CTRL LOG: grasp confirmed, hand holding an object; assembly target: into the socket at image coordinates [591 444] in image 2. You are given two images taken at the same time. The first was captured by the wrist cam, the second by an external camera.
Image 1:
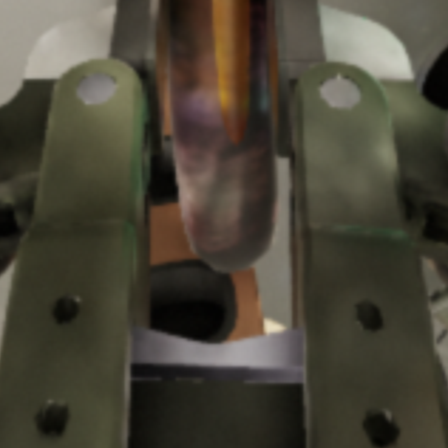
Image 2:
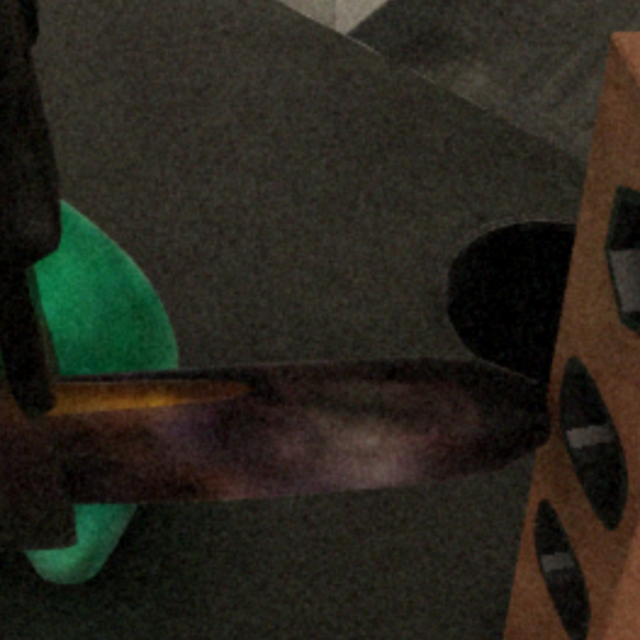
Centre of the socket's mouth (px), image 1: [173, 307]
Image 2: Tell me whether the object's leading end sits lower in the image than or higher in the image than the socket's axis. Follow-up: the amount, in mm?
Higher, 6.4 mm
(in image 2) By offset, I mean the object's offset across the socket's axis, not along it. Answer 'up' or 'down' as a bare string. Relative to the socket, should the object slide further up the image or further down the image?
down
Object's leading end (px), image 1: [232, 256]
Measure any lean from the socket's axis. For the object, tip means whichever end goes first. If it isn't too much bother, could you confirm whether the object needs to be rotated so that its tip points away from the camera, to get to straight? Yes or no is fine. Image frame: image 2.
Yes
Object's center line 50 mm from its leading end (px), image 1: [229, 105]
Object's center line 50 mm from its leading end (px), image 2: [239, 424]
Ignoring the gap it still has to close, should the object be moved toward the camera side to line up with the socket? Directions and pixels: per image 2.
Yes
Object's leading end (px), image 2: [542, 413]
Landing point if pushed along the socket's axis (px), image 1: [233, 262]
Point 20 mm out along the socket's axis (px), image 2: [475, 463]
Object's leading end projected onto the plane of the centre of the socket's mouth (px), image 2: [554, 411]
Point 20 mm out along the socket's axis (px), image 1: [158, 251]
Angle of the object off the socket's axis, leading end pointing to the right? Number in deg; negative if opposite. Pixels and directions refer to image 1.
-6
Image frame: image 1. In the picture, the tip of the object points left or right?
left
